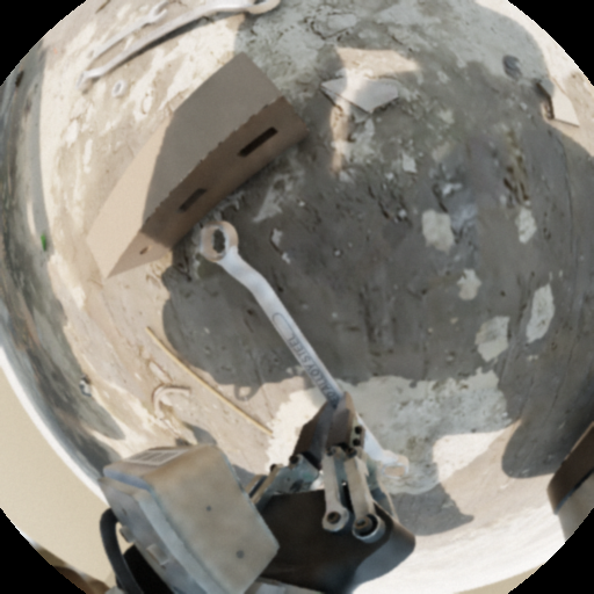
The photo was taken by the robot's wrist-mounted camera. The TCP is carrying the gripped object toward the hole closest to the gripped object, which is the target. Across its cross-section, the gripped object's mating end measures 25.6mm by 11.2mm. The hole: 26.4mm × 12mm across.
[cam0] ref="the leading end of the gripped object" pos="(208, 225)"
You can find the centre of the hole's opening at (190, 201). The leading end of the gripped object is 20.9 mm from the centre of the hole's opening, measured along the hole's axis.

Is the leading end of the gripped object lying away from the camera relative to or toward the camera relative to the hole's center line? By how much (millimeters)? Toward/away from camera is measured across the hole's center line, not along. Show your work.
Leading end at (208, 225), hole at (190, 201)
Gap along the axis ≈ 20.9 mm
Pushed straight in, it lands at (193, 200)
Its miss has a component of 1.0 px away from the camera
Scale that way ≈ 0.53 px/mm
Offset = 1.0 / 0.53 = 1.9 mm
So: away, 1.9 mm
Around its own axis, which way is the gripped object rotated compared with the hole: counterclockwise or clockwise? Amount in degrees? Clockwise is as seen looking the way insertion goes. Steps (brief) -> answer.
Across its leading end, its midline runs from (203, 231) to (214, 219)
Matched to the hole, that would run from (202, 231) to (214, 219)
So it's rolled about 2° counterclockwise
So: counterclockwise, 2°
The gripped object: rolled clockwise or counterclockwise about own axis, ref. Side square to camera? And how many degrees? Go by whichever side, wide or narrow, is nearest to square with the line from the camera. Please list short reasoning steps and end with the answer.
Across its leading end, its midline runs from (203, 231) to (214, 219)
Square to the camera, that would run from (200, 230) to (216, 220)
So it's rolled about 32° counterclockwise
So: counterclockwise, 32°
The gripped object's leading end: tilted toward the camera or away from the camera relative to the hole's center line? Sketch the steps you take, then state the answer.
If it were straight, the gripped object would be seen about 75° from end-on
It's seen about 68° from end-on
Its rear end leans 75 - 68 = 7° toward the camera, so its leading end points away from the camera
So: away
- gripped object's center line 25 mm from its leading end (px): (227, 256)
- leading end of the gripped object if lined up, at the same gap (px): (205, 226)
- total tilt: 7°
